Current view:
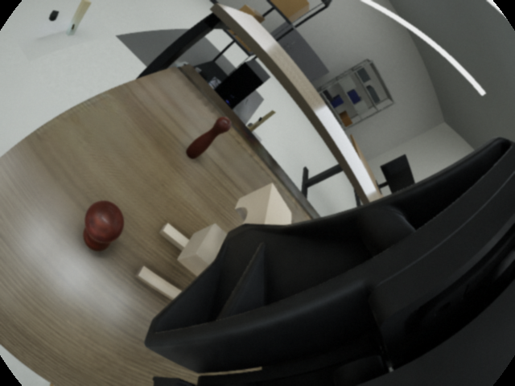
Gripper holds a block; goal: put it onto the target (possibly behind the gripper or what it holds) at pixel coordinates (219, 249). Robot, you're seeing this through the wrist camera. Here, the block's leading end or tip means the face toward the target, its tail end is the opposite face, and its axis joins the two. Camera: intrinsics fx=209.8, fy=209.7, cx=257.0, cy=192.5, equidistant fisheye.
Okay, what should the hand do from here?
Swing the block's tail end 12 degrees to the near side, pivoting on its leading end. Shift the block 1.6 mm toward the bottom of the picture and 2.2 mm to the near side. Then guide it straight on.

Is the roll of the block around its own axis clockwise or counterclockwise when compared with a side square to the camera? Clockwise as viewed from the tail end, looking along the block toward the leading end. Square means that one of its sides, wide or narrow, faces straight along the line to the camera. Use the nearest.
Counterclockwise
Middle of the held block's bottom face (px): [241, 239]
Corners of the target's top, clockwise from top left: [215, 221], [239, 245], [225, 277], [195, 253]
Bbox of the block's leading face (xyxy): [213, 198, 259, 290]
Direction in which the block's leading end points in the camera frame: [-0.84, 0.40, 0.37]
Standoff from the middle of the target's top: 21.0 mm
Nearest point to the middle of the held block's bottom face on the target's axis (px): [239, 242]
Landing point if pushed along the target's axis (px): [221, 246]
